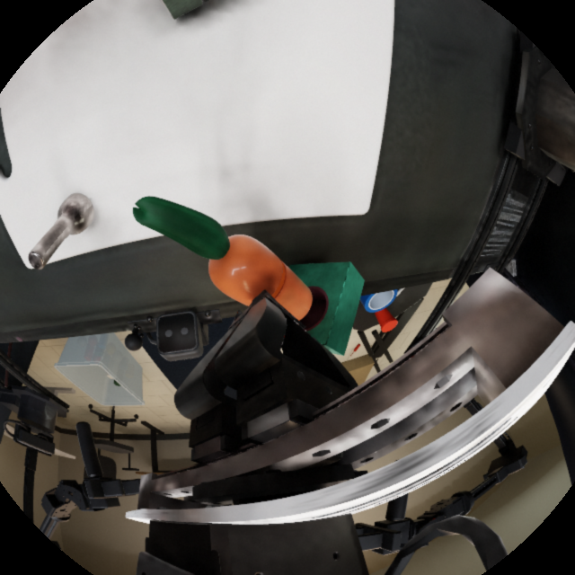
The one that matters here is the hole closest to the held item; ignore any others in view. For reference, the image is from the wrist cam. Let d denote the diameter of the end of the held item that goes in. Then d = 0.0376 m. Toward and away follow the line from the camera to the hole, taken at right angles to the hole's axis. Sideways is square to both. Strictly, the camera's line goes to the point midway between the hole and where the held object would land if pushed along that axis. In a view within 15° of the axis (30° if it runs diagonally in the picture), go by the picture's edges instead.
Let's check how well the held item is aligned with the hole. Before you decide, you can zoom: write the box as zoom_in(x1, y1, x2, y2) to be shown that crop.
zoom_in(140, 190, 360, 410)
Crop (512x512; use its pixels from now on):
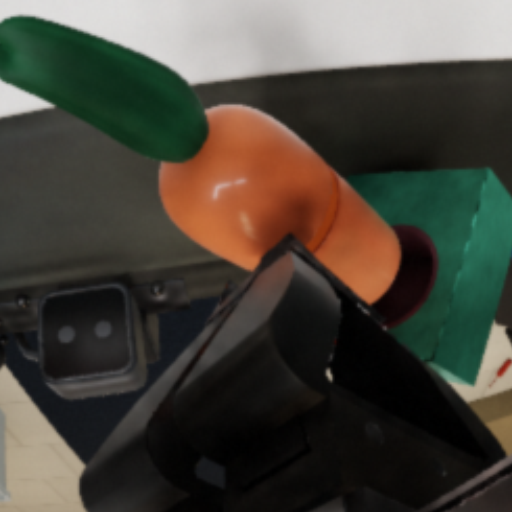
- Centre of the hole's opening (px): (385, 276)
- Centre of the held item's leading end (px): (356, 264)
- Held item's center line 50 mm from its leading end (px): (258, 196)
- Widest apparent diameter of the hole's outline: 106 px
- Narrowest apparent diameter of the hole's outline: 79 px
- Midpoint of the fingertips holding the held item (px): (285, 248)
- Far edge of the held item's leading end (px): (327, 242)
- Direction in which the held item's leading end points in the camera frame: [0.56, 0.42, 0.71]
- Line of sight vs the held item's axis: 41 degrees
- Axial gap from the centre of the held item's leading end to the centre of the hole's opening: 17.8 mm
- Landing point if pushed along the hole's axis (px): (385, 284)
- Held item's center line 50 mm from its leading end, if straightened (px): (253, 188)

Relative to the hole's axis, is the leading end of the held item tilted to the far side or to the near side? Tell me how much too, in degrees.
Far side, 5 degrees

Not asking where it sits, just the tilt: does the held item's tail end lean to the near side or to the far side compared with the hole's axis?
Near side

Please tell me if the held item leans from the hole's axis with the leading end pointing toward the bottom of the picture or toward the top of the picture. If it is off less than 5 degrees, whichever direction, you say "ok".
ok

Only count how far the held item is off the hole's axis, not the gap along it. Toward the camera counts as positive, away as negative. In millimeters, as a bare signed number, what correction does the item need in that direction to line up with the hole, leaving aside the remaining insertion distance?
-2.4
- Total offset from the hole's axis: 3.6 mm
